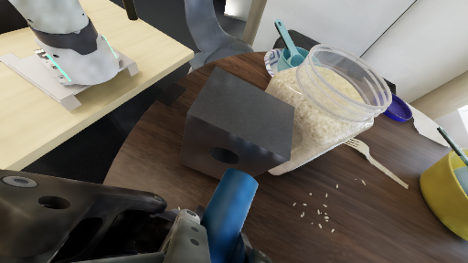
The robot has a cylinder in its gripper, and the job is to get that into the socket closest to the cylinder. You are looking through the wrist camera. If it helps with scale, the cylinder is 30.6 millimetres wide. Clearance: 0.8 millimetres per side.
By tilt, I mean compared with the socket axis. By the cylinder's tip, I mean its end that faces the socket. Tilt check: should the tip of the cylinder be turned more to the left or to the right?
left
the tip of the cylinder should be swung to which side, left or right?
left
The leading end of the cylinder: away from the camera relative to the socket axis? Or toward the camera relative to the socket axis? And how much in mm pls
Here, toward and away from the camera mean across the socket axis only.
Hard to tell from this view: somewhere between 5.0 mm toward and 5.0 mm away. A closer look or another angle would help.
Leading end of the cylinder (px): (241,177)
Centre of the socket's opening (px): (223,156)
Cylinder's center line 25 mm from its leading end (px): (228,205)
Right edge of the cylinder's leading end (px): (258,185)
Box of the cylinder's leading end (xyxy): [226, 167, 258, 186]
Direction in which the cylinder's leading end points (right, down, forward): [0.44, -0.74, 0.51]
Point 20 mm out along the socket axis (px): (216,176)
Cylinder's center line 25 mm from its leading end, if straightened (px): (233,207)
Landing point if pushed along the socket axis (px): (246,161)
